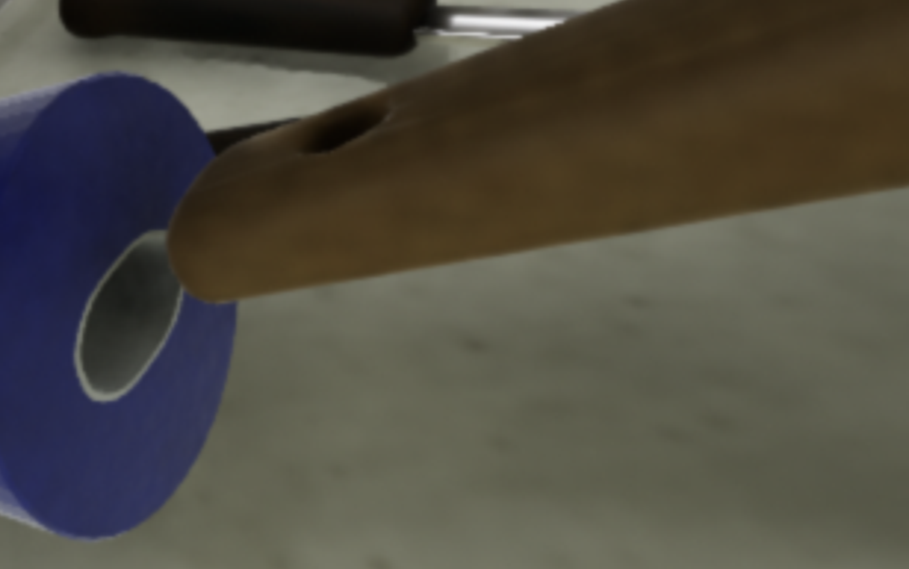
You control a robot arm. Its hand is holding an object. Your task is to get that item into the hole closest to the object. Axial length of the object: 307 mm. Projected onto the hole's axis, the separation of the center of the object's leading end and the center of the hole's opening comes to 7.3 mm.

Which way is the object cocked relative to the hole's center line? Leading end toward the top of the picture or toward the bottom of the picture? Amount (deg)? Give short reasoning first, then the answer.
Leading end at (190, 230)
30 mm back along its center line: (640, 106)
If it were straight, that would be at (647, 208)
The difference has a component of 101.5 px toward the top of the picture
At about 16.0 px/mm, that's 101.5 / 16.0 = 6.3 mm
Its rear end leans asin(6.3 / 30) = 12° that way, so its leading end points toward the bottom of the picture
So: down, 12°
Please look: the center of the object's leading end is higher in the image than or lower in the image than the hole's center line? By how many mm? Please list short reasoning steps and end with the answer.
Leading end at (190, 230), hole at (134, 313)
Gap along the axis ≈ 7.3 mm
Pushed straight in, it lands at (124, 233)
Its miss has a component of 80.1 px toward the top of the picture
Scale that way ≈ 9.13 px/mm
Offset = 80.1 / 9.13 = 8.8 mm
So: higher, 8.8 mm
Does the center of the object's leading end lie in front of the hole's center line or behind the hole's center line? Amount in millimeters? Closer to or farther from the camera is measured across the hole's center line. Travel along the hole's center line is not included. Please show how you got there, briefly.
Leading end at (190, 230), hole at (134, 313)
Gap along the axis ≈ 7.3 mm
Pushed straight in, it lands at (124, 233)
Its miss has a component of 14.3 px toward the viewer
Scale that way ≈ 4.98 px/mm
Offset = 14.3 / 4.98 = 2.9 mm
So: in front, 2.9 mm
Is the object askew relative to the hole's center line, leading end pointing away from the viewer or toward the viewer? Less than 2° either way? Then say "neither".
away
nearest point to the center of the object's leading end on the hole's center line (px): (199, 317)
